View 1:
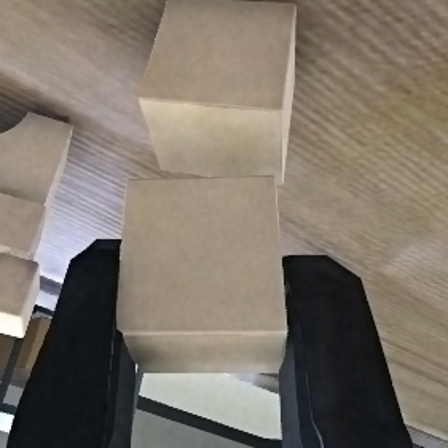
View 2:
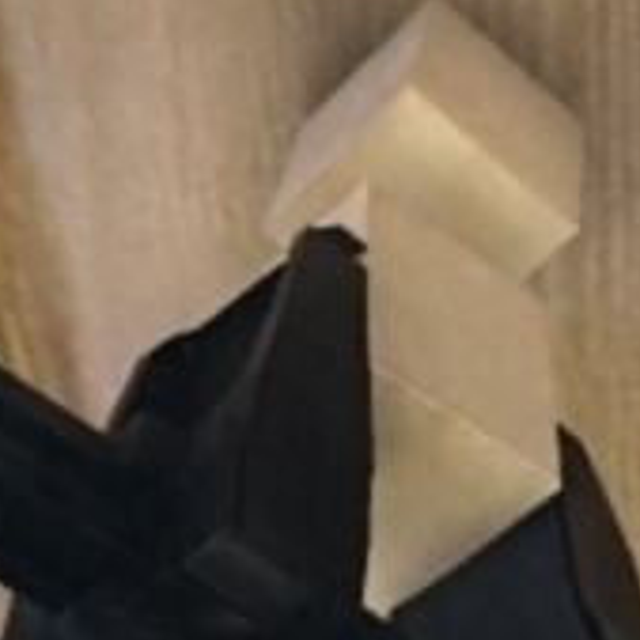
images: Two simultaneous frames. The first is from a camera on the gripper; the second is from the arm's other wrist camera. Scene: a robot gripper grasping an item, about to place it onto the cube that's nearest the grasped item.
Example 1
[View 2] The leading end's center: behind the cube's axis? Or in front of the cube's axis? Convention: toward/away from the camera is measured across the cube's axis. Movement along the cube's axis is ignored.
Behind

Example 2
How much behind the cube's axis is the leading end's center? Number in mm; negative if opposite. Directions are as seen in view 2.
4

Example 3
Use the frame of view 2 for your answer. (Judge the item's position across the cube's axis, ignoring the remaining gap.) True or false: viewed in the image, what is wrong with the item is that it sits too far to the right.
False

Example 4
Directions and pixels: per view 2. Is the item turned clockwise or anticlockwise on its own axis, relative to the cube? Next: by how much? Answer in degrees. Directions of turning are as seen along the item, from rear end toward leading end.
Clockwise, 1°

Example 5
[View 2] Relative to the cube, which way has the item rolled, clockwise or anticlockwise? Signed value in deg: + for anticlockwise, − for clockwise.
-1

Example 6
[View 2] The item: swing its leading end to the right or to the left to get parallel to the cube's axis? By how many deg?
Right, 8°

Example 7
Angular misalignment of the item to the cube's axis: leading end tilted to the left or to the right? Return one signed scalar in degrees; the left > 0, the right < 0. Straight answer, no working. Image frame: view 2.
8

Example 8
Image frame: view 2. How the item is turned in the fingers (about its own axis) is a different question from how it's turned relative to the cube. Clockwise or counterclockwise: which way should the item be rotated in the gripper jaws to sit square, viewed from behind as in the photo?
Clockwise

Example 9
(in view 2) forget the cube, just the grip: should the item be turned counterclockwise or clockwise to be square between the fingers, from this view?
clockwise

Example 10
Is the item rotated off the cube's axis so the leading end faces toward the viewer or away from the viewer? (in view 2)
Toward
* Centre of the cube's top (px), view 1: (214, 145)
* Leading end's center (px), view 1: (205, 206)
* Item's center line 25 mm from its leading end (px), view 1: (205, 330)
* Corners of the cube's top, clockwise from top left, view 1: (135, 99), (283, 111), (283, 186), (159, 172)
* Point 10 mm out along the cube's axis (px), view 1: (206, 186)
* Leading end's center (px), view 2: (379, 308)
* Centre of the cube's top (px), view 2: (419, 231)
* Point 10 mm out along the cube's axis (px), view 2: (410, 274)
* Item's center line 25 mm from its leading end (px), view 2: (375, 464)
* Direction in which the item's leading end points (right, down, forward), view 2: [-0.06, -0.53, 0.85]
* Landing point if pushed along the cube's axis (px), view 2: (392, 253)
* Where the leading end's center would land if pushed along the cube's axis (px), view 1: (215, 157)

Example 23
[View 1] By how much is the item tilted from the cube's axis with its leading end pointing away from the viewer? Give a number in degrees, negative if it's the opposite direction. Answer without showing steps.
1
